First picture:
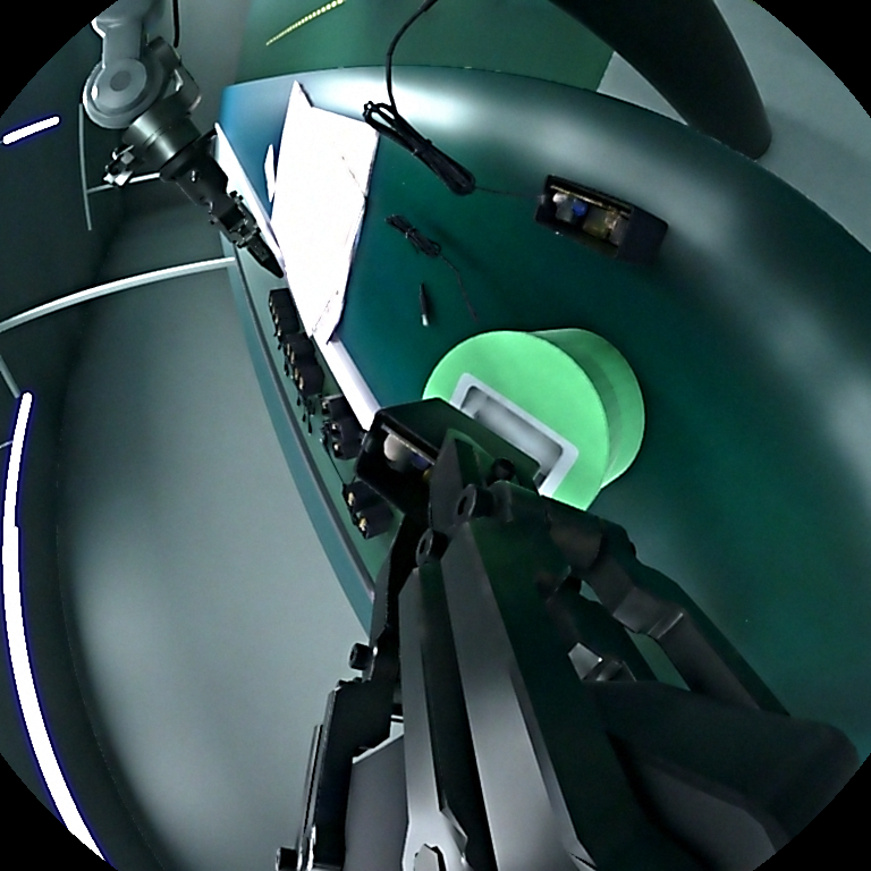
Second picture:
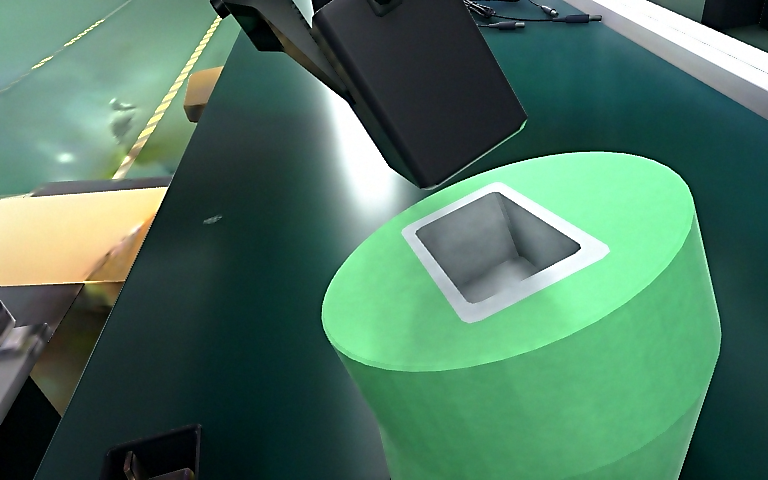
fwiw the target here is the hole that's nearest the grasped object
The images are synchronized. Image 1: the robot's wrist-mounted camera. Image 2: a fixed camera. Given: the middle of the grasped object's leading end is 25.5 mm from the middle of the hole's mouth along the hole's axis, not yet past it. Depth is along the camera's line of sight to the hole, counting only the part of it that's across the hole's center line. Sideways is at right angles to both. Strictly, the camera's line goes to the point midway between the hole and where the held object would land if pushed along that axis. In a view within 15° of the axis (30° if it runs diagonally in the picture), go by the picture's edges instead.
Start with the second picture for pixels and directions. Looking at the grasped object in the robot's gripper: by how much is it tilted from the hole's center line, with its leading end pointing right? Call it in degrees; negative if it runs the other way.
+9
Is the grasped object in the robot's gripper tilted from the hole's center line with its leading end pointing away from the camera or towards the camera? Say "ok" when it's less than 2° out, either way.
Towards
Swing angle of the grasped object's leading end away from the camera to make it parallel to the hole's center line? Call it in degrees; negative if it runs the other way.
+5
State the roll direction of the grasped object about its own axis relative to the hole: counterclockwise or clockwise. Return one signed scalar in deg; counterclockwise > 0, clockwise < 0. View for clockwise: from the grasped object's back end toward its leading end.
0
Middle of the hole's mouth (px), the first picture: (502, 440)
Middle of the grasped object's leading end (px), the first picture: (473, 455)
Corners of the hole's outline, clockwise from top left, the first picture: (471, 383), (565, 448), (533, 498), (448, 432)
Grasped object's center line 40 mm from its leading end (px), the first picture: (423, 486)
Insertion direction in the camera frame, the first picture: [0.60, -0.22, 0.77]
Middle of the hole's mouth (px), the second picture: (485, 238)
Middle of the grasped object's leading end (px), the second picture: (449, 150)
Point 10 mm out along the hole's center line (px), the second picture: (472, 205)
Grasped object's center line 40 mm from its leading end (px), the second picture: (358, 0)
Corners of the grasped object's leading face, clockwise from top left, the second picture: (390, 170), (466, 118), (536, 122), (426, 196)
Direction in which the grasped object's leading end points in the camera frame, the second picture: [0.54, 0.80, 0.26]
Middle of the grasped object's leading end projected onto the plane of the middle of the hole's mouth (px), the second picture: (485, 238)
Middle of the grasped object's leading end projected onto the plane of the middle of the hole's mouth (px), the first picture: (502, 440)
